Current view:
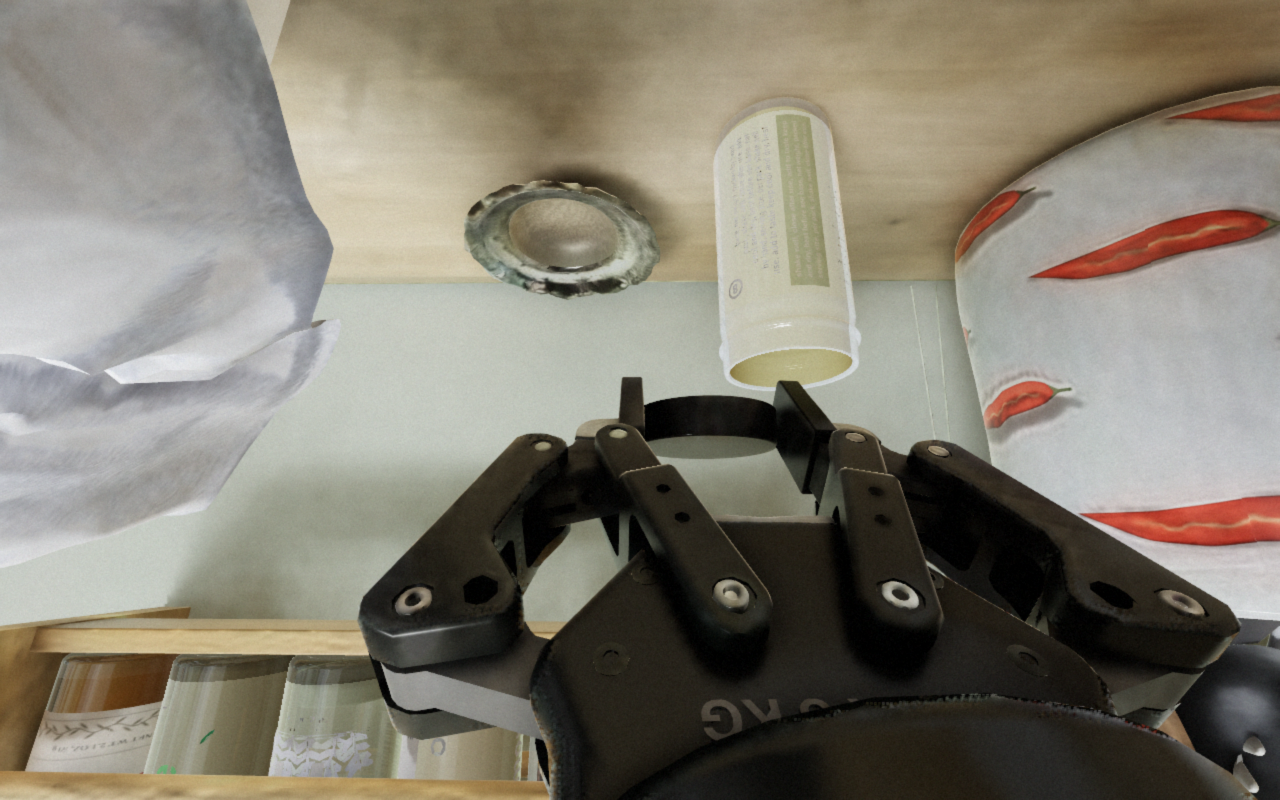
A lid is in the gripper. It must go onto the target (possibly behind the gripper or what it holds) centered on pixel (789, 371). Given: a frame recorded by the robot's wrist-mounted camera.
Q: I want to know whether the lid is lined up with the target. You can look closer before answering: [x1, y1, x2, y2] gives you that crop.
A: [480, 60, 970, 550]
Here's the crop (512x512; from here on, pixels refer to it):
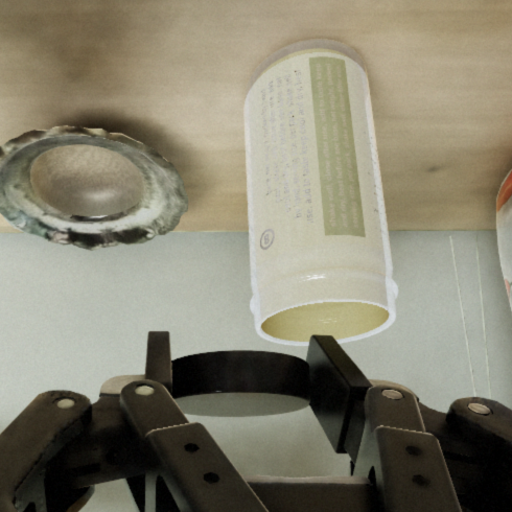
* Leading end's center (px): (234,370)
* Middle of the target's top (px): (323,325)
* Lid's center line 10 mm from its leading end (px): (235,398)
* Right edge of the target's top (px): (396,320)
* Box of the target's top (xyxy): [254, 299, 397, 346]
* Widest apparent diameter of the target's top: 143 px
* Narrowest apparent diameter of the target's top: 45 px
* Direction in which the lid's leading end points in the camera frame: [0.01, -0.96, 0.27]
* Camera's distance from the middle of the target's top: 17.5 cm
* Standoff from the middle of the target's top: 13.0 mm
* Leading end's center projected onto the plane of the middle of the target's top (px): (233,334)
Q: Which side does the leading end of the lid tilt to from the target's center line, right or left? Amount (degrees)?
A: Right, 0.3 degrees
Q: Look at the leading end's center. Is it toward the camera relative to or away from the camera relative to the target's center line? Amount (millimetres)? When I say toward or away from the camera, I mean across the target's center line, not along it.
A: Away, 3.2 mm
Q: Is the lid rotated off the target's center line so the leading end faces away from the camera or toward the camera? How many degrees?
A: Toward, 1.0 degrees
